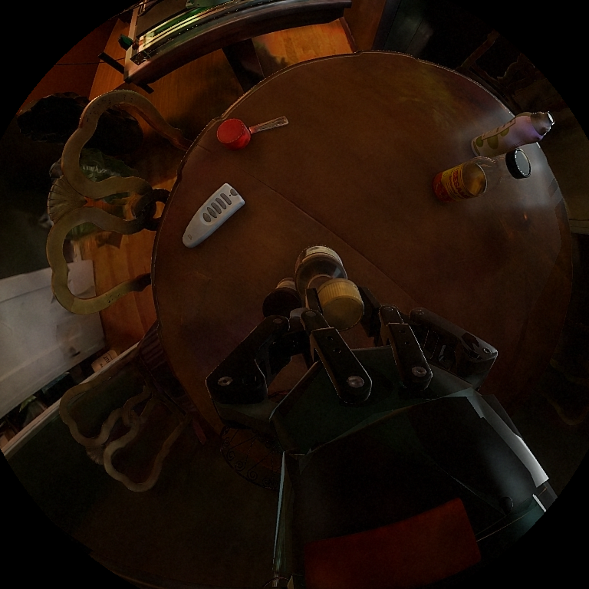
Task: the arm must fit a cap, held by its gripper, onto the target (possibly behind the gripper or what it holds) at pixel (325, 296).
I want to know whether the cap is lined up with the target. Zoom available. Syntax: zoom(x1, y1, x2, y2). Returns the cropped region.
zoom(290, 240, 390, 340)
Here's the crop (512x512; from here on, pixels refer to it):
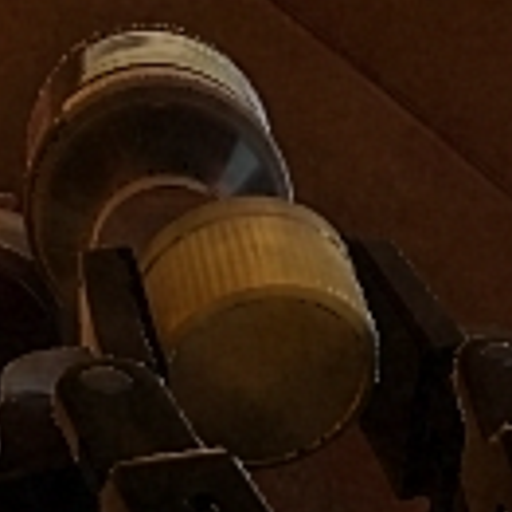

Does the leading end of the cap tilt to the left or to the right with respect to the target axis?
Left

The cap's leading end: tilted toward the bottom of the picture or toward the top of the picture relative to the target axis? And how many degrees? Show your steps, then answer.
Leading end at [240, 295]
20 mm back along its center line: [264, 387]
If it were straight, that would be at [257, 336]
The difference has a component of 55.1 px toward the bottom of the picture
At about 7.47 px/mm, that's 55.1 / 7.47 = 7.4 mm
Its tail end leans asin(7.4 / 20) = 22° that way, so its leading end points toward the top of the picture
Final answer: Up, 22 deg

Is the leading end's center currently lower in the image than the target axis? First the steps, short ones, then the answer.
Leading end at [240, 295], target at [179, 289]
Gap along the axis ≈ 13.1 mm
Pushed straight on, it lands at [231, 274]
Its miss has a component of 16.1 px toward the top of the picture
Scale that way ≈ 6.34 px/mm
Offset = 16.1 / 6.34 = 2.5 mm
Final answer: No
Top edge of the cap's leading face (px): [253, 194]
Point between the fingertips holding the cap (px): [231, 300]
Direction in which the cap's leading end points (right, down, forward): [-0.01, -0.58, 0.81]
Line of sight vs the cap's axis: 38 deg
